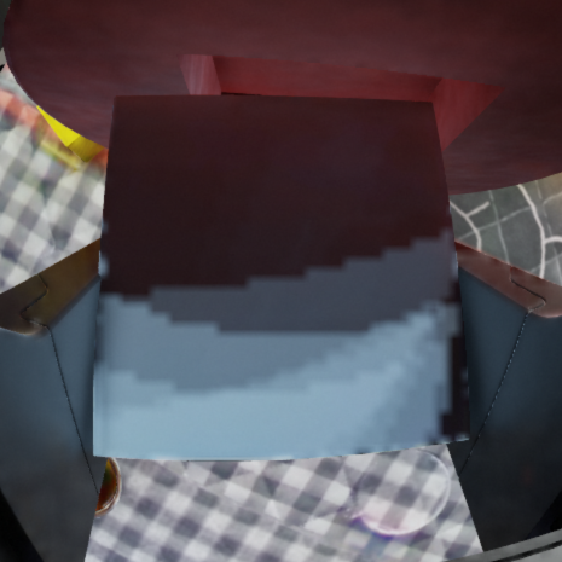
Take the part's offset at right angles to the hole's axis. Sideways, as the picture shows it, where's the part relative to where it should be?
Too far left
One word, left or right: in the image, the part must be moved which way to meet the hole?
right
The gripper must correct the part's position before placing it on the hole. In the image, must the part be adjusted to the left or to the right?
To the right
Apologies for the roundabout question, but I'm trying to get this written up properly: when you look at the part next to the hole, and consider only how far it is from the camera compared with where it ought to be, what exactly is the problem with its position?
It's too far from the camera
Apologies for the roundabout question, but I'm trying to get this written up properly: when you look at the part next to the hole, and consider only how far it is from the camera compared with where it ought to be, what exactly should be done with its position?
Move it closer to the camera
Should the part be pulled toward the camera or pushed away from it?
pulled
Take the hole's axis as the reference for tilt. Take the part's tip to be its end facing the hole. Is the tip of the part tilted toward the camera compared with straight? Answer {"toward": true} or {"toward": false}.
{"toward": false}
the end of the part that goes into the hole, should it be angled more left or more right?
right
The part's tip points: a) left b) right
a
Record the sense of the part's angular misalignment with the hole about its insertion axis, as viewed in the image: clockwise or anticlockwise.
clockwise
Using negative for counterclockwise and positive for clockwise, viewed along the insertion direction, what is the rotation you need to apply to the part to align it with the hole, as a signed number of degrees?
-5°
